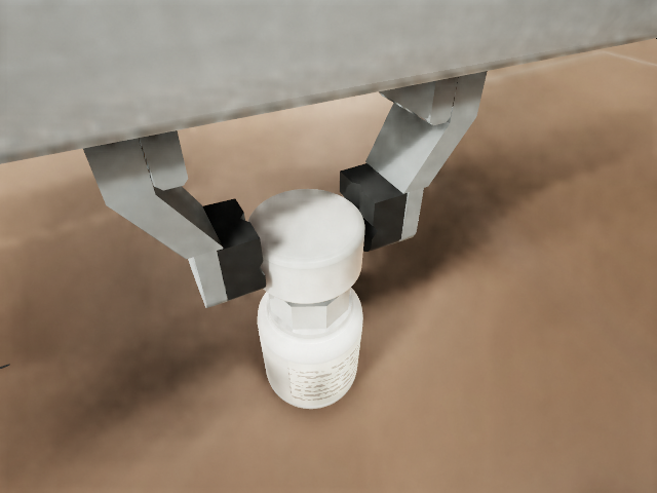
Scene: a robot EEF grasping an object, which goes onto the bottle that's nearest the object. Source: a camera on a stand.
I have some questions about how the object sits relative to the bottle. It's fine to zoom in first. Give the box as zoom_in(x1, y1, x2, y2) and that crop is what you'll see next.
zoom_in(230, 160, 420, 350)
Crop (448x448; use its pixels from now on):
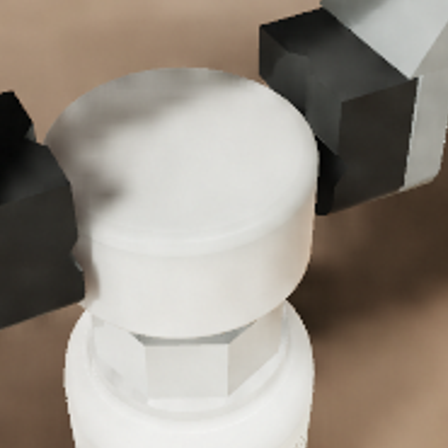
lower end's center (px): [182, 239]
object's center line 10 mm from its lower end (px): [180, 174]
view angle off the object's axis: 45°
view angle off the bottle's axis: 41°
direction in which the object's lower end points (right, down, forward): [-0.01, 0.73, 0.69]
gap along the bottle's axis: 0.6 cm
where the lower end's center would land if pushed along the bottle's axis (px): [183, 271]
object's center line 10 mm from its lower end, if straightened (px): [180, 176]
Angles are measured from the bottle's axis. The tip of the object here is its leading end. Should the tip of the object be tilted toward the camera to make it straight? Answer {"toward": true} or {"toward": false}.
{"toward": false}
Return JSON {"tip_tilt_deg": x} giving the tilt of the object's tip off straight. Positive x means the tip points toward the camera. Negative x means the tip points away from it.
{"tip_tilt_deg": 2}
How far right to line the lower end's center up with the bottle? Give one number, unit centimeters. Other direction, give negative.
0.0
